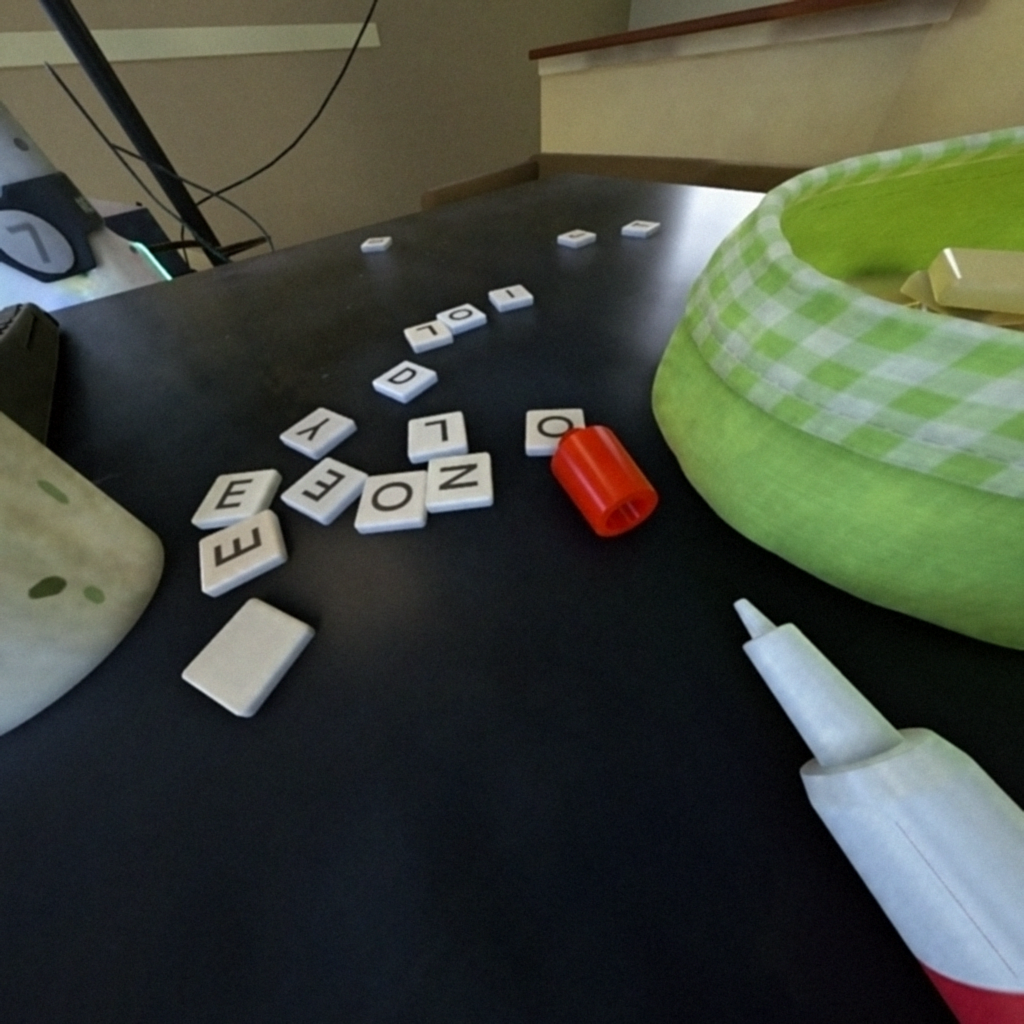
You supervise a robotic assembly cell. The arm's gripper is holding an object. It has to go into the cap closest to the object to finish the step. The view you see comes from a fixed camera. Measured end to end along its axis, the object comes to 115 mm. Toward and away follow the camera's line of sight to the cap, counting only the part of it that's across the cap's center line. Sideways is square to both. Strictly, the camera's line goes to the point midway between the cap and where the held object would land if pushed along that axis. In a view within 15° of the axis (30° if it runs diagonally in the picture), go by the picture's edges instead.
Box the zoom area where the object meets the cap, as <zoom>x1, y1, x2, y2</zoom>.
<zoom>460, 390, 960, 890</zoom>
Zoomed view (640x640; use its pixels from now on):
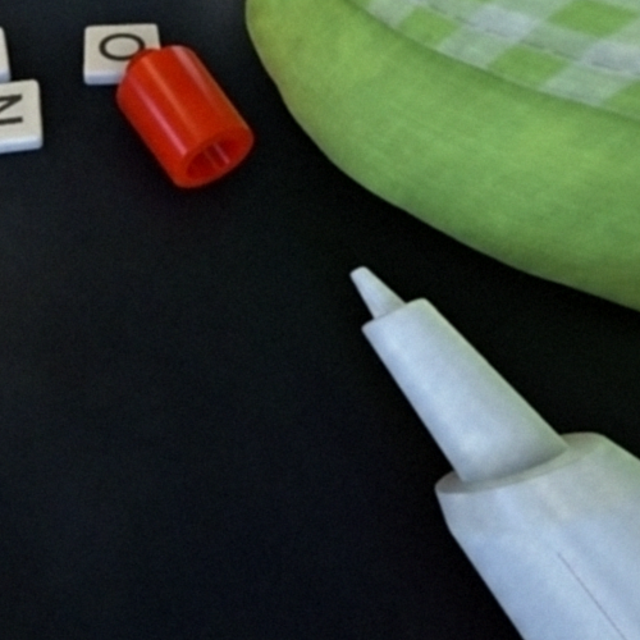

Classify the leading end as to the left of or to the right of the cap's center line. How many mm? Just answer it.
Right, 6.7 mm

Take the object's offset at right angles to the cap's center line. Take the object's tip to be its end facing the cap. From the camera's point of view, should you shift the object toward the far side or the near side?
The far side

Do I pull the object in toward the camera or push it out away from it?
Push it out away from the camera, 3.3 mm.

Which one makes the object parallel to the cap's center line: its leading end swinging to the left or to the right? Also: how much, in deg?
Left, 1 deg

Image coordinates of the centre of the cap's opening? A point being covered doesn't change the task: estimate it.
[213, 160]

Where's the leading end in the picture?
[356, 270]

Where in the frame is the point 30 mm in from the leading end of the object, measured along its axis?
[592, 561]

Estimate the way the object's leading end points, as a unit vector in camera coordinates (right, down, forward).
[-0.32, -0.73, 0.60]

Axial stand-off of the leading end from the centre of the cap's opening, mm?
26.7 mm

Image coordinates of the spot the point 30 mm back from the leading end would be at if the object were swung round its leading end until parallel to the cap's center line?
[595, 558]

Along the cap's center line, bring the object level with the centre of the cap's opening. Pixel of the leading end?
[241, 130]

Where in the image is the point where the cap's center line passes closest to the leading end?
[313, 296]

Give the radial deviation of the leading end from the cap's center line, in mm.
7.5 mm
